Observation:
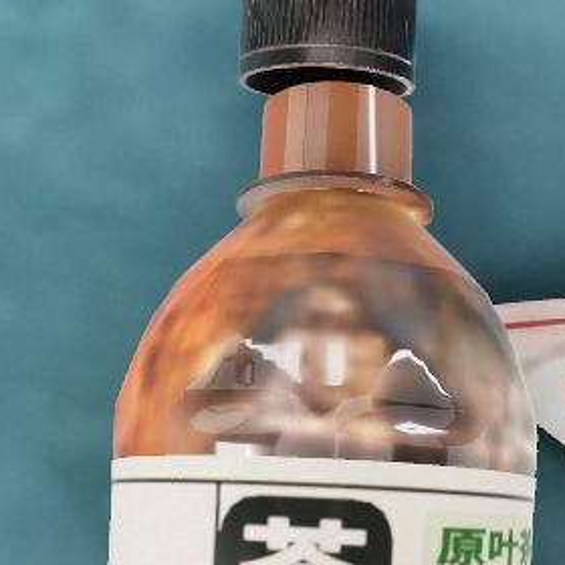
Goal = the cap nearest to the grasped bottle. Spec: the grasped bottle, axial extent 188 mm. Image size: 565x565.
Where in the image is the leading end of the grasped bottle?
(337, 114)
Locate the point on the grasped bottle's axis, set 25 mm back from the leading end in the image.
(333, 254)
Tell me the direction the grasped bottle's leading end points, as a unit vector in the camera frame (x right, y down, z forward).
[0.05, -1.00, 0.07]
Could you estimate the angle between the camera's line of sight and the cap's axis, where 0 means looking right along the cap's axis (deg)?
78
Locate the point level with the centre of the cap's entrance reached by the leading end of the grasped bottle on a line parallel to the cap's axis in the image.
(338, 86)
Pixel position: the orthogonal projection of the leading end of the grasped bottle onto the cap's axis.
(324, 113)
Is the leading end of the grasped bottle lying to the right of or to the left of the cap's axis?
right
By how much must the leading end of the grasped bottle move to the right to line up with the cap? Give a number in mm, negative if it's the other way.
-2
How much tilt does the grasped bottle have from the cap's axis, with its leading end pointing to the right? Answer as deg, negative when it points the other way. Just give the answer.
0
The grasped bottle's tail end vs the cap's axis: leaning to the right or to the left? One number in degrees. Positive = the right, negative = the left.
0
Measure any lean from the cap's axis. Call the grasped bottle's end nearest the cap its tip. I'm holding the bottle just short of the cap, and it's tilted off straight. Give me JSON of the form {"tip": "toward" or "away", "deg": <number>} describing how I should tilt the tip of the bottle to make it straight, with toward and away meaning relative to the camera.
{"tip": "toward", "deg": 14}
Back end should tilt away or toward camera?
away
